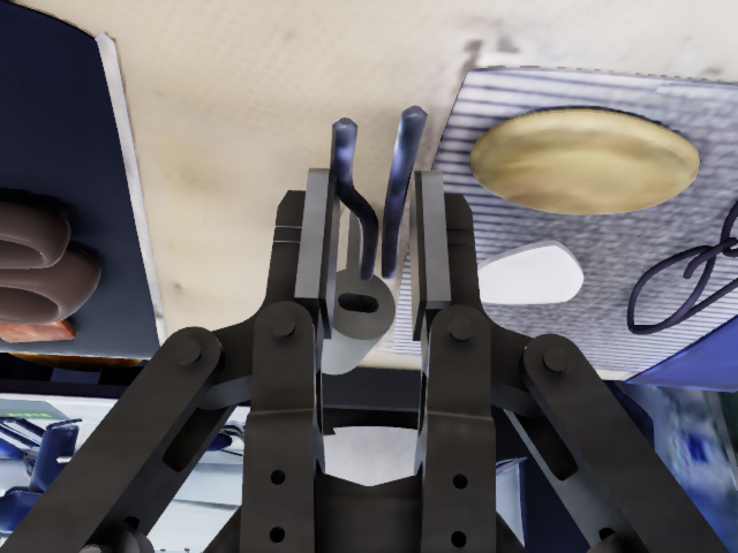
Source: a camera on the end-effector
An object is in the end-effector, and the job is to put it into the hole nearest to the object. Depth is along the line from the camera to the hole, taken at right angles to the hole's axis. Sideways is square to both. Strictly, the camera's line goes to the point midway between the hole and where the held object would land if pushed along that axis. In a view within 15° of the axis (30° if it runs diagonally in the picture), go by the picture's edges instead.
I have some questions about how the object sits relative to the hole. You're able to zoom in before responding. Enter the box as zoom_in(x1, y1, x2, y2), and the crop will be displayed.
zoom_in(320, 190, 490, 360)
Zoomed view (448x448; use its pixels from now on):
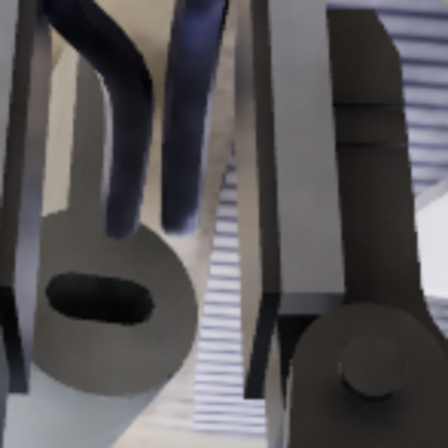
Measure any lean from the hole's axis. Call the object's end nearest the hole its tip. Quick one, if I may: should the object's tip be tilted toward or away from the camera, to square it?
Toward
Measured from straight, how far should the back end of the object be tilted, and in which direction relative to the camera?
8.1°, away from the camera
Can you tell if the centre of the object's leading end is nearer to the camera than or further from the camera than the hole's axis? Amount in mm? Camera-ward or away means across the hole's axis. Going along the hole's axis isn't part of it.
Further, 3.8 mm
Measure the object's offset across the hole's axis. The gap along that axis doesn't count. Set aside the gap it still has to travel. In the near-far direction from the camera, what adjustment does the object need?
Move it nearer the camera.
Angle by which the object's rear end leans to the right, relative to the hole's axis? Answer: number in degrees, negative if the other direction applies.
-13.1
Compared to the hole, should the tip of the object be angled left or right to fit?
Left.
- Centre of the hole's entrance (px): (100, 298)
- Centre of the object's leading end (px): (148, 230)
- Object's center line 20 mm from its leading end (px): (158, 144)
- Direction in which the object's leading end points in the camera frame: [-0.04, 0.48, 0.88]
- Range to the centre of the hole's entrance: 19.6 cm
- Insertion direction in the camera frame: [-0.31, 0.46, 0.84]
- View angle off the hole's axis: 30.6 degrees
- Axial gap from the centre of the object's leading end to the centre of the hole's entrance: 13.4 mm
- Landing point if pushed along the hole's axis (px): (115, 278)
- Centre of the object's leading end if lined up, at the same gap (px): (133, 252)
